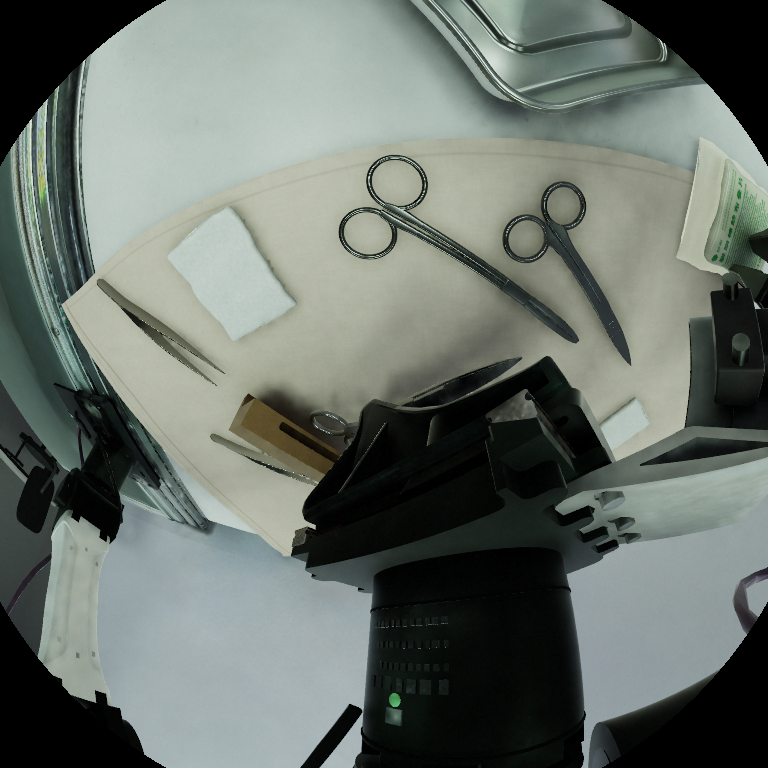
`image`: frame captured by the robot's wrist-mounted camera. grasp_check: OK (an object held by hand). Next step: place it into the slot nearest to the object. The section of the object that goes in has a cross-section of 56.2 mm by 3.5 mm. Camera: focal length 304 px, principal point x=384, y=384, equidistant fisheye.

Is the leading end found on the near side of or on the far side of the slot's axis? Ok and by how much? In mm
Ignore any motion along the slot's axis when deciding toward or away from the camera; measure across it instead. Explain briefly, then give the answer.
Leading end at x=336, y=438, slot at x=315, y=446
Gap along the axis ≈ 5.7 mm
Pushed straight in, it lands at x=331, y=439
Its miss has a component of 17.7 px to the far side
Scale that way ≈ 1.23 px/mm
Offset = 17.7 / 1.23 = 14.4 mm
Answer: Far side, 14.4 mm
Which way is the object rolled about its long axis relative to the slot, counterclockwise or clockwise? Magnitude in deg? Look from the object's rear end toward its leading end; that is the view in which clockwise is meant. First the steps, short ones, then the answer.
Across its leading end, its midline runs from x=312, y=424 to x=358, y=451
Matched to the slot, that would run from x=312, y=424 to x=358, y=451
So it's rolled about 0°
Answer: 0°
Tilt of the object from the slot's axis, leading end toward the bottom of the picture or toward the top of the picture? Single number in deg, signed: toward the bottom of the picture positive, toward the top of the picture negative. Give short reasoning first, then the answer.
Leading end at x=336, y=438
50 mm back along its center line: x=381, y=419
If it were straight, that would be at x=382, y=431
The difference has a component of 11.6 px toward the top of the picture
At about 1.73 px/mm, that's 11.6 / 1.73 = 6.7 mm
Its rear end leans asin(6.7 / 50) = 8° that way, so its leading end points toward the bottom of the picture
Answer: 8
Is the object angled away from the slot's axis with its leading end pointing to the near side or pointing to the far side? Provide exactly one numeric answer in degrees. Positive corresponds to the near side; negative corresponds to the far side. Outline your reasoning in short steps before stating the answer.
Leading end at x=336, y=438
50 mm back along its center line: x=381, y=419
If it were straight, that would be at x=382, y=431
The difference has a component of 1.4 px to the far side
At about 1.31 px/mm, that's 1.4 / 1.31 = 1.1 mm
Its rear end leans asin(1.1 / 50) = 1° that way, so its leading end points to the near side
Answer: 1
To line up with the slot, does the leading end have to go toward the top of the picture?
No
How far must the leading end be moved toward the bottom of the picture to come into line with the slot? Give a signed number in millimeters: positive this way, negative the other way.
3.7
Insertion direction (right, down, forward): [-0.65, 0.22, 0.73]
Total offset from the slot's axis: 14.9 mm
